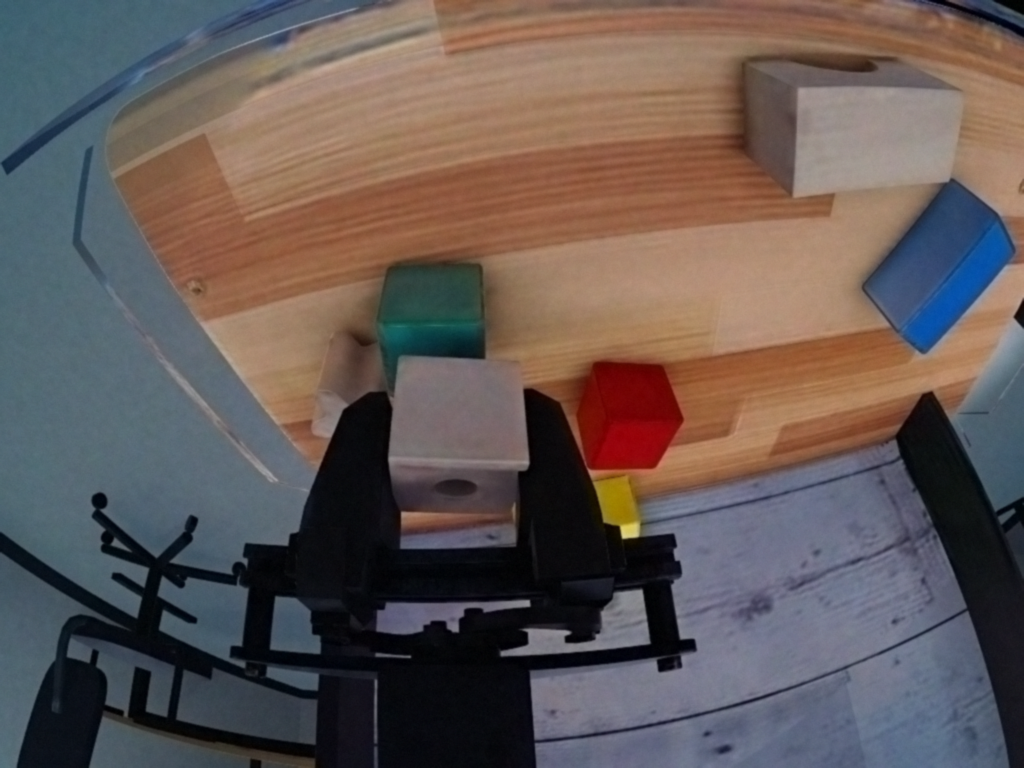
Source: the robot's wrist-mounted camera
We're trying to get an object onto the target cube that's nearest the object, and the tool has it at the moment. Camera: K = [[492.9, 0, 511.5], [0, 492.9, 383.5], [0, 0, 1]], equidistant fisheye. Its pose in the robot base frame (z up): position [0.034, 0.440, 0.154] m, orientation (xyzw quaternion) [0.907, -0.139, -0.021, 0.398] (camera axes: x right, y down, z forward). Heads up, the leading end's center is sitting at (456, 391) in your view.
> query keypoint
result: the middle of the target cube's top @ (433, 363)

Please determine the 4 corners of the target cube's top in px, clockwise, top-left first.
(374, 324), (485, 321), (484, 397), (389, 400)

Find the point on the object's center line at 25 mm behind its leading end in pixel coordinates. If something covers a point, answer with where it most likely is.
(455, 476)

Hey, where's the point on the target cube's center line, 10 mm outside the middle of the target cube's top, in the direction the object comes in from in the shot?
(431, 390)

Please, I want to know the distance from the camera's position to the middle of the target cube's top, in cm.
13.7 cm

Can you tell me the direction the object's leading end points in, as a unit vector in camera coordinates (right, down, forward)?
[-0.05, -0.80, 0.60]

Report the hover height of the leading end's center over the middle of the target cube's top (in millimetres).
10 mm

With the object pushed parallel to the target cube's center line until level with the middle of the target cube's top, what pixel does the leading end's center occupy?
(456, 366)

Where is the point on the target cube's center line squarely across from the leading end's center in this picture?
(431, 389)

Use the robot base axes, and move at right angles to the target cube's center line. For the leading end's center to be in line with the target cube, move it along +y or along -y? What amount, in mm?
+y, 3 mm

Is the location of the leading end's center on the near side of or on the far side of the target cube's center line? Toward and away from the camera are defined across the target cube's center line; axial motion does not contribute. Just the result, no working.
far side

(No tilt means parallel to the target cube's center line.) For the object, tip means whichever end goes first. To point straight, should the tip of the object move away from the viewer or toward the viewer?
away

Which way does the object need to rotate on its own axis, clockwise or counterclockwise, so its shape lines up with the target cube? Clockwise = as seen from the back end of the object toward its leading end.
counterclockwise

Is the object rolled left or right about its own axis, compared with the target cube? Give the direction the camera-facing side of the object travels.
right

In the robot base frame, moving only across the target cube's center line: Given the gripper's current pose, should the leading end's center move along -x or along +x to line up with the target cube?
-x

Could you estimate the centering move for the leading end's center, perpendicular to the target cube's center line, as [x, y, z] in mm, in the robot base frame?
[-5.9, 3.1, 0.0]

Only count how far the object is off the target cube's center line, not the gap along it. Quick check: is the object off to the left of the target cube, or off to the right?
It's off to the right.

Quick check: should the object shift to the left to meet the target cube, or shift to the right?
It should shift to the left.

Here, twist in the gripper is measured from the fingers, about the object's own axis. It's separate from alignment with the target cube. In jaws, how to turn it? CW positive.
-7.4°

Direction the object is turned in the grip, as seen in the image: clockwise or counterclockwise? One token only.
clockwise

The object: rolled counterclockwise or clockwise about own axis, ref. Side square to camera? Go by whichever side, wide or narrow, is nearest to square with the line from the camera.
clockwise

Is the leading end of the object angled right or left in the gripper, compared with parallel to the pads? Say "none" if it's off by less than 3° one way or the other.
none

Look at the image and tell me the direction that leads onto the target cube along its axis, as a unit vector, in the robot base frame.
[0.00, 0.00, -1.00]
